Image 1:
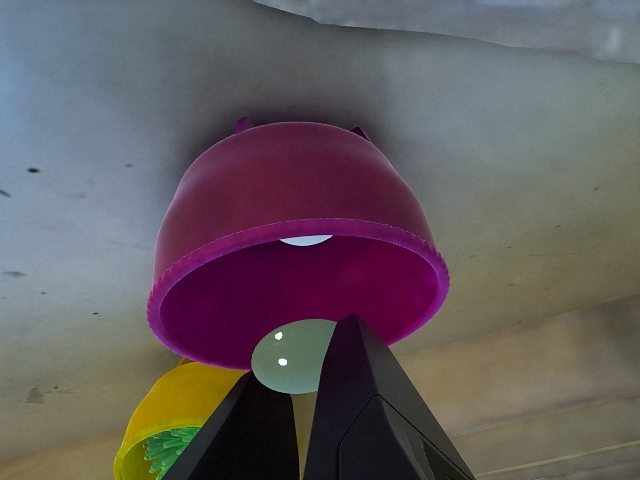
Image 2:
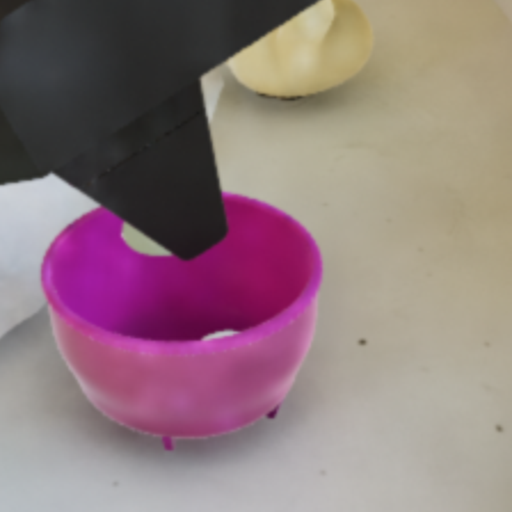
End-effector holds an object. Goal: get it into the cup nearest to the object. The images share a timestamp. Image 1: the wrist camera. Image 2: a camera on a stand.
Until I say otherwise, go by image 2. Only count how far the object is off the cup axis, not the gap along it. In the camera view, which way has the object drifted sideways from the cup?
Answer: To the left
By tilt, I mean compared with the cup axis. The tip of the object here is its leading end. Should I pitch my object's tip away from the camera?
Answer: Yes.
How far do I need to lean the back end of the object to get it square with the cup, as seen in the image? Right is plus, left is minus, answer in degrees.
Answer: 7°
